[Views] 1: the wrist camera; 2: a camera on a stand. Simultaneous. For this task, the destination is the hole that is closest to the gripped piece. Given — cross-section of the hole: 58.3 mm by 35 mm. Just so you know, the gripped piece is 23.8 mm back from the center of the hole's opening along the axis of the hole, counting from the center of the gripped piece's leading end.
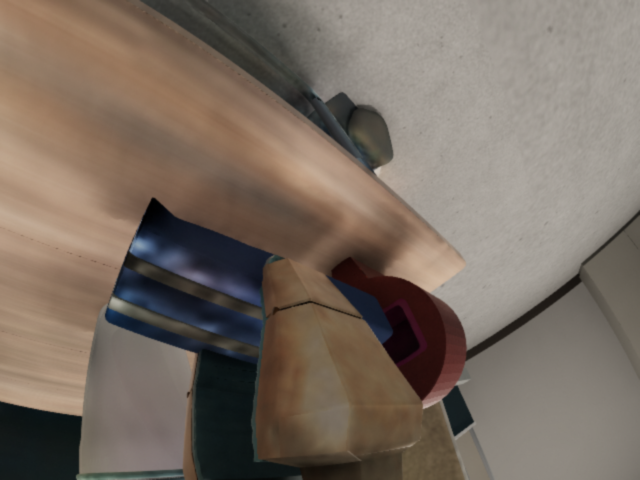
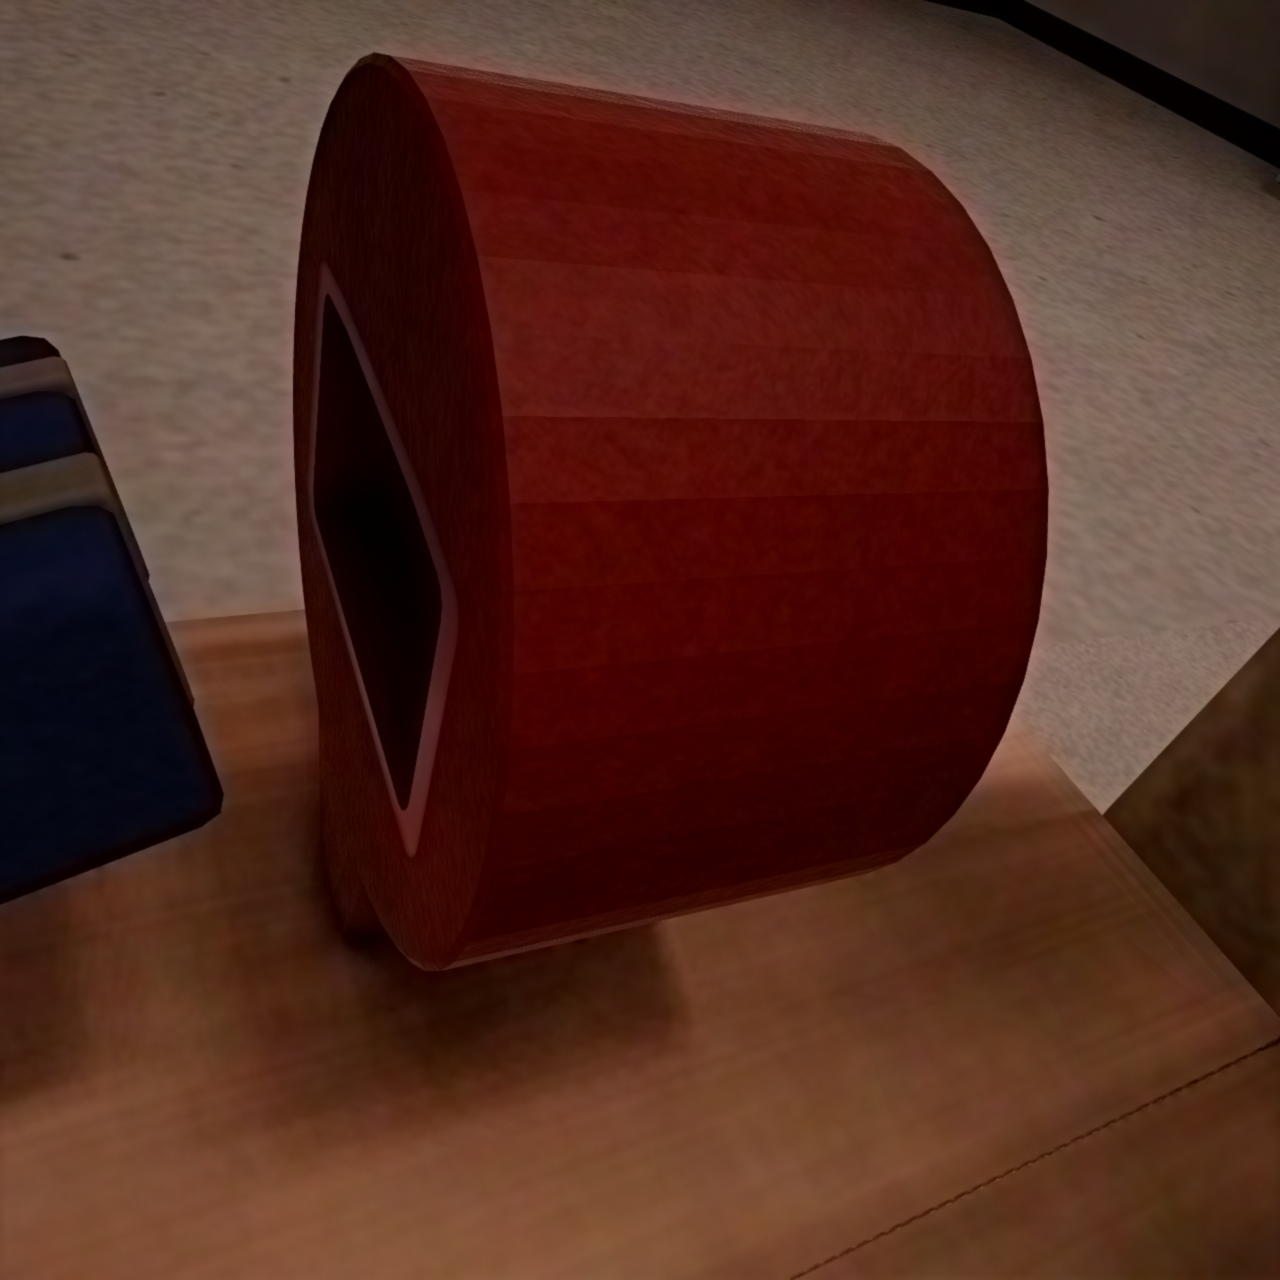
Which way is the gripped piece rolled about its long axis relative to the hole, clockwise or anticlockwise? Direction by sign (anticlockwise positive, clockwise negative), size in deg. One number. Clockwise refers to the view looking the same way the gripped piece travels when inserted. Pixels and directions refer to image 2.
9

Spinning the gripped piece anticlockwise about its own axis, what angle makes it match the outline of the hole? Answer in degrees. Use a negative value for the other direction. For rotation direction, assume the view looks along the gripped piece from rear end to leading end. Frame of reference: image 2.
-9

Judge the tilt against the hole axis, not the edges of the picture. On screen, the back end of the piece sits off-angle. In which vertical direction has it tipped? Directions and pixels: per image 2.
Down

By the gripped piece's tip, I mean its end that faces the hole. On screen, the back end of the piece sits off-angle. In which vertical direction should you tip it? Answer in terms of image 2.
Up

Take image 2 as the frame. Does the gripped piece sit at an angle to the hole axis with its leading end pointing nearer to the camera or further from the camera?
Nearer

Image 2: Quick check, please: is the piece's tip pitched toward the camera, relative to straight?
Yes
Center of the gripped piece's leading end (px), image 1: (355, 343)
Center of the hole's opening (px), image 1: (374, 346)
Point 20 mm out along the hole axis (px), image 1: (359, 344)
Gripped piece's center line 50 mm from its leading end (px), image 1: (289, 322)
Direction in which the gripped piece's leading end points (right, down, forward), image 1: [0.76, 0.40, 0.51]
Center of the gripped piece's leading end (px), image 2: (137, 549)
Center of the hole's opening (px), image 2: (363, 535)
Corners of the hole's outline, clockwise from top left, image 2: (325, 276), (446, 586), (405, 826), (312, 504)
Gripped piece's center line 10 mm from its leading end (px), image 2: (36, 577)
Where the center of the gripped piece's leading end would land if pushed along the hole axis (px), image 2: (363, 540)
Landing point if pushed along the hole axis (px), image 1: (374, 346)
